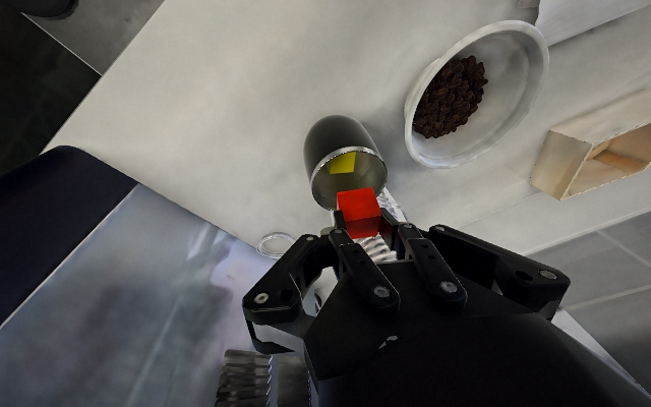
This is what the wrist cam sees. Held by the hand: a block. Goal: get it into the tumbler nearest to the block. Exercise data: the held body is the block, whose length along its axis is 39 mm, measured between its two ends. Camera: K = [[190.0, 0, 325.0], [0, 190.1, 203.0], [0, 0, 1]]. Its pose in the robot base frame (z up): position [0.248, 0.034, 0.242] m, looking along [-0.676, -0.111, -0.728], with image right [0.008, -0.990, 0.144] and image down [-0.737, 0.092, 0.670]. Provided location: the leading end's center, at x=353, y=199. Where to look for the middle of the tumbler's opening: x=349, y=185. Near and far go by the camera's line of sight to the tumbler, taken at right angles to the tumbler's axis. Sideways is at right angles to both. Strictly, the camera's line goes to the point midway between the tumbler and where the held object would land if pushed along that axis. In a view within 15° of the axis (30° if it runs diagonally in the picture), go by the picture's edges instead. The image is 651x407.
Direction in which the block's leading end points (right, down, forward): [-0.07, -0.76, 0.64]
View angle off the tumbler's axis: 40°
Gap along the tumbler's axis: 12 mm
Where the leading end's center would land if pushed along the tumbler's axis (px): x=350, y=192

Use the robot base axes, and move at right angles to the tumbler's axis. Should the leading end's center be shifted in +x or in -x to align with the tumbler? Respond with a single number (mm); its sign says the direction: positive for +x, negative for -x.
9

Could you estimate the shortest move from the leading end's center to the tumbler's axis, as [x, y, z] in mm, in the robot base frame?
[8.8, 1.6, 0.0]

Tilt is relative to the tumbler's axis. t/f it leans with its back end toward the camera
false

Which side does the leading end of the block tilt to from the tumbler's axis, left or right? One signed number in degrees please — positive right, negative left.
7

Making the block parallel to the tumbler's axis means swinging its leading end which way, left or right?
Left

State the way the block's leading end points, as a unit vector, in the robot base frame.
[0.13, -0.07, -0.99]

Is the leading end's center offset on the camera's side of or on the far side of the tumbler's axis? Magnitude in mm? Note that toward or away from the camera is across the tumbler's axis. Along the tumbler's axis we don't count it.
Far side, 9 mm

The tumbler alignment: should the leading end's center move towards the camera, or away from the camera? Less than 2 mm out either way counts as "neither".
Towards
